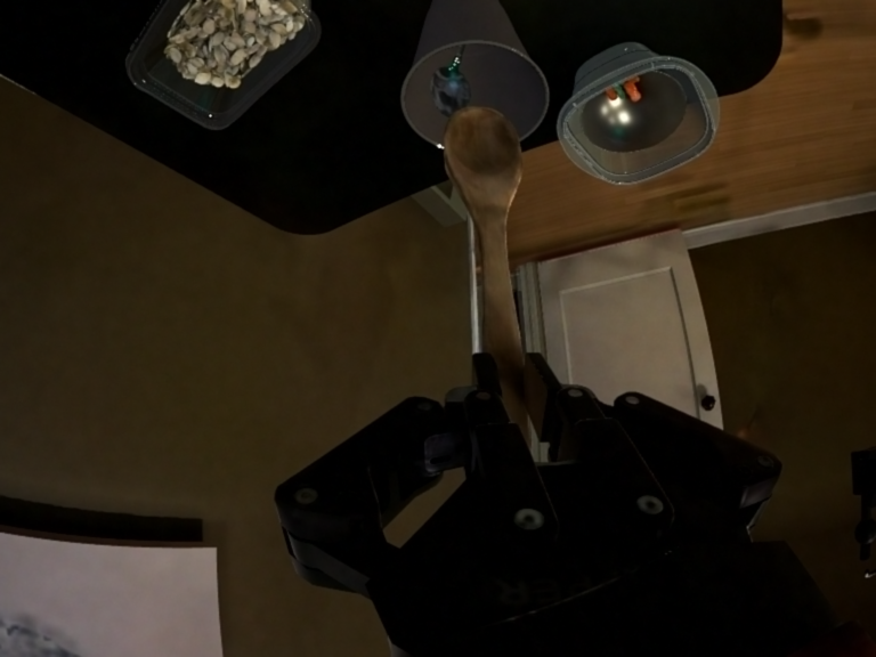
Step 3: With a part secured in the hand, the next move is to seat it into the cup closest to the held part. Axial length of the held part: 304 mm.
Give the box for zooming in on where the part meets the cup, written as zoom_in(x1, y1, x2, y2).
zoom_in(290, 0, 610, 320)
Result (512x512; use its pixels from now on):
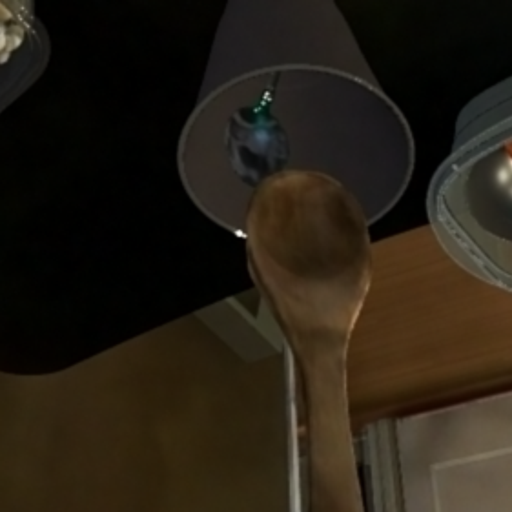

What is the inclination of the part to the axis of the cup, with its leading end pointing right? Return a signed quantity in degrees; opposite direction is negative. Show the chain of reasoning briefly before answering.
Leading end at (300, 175)
50 mm back along its center line: (310, 256)
If it were straight, that would be at (308, 259)
The difference has a component of 2.1 px right
At about 2.74 px/mm, that's 2.1 / 2.74 = 0.8 mm
Its rear end leans asin(0.8 / 50) = 1° that way, so its leading end points left
Answer: -1

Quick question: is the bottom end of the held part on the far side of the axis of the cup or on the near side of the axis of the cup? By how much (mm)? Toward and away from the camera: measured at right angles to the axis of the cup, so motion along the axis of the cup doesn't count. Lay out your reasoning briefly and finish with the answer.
Leading end at (300, 175), cup at (297, 165)
Gap along the axis ≈ 1.2 mm
Pushed straight in, it lands at (300, 173)
Its miss has a component of 7.9 px to the far side
Scale that way ≈ 1.81 px/mm
Offset = 7.9 / 1.81 = 4.4 mm
Answer: Far side, 4.4 mm

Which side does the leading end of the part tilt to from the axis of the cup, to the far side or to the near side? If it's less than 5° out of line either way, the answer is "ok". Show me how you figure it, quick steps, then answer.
If it were straight, the part would be seen about 39° from end-on
It's seen about 37° from end-on
Its rear end leans 39 - 37 = 2° to the near side, so its leading end points to the far side
Answer: ok

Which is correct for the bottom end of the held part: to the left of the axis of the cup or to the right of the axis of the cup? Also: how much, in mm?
Right, 1.0 mm
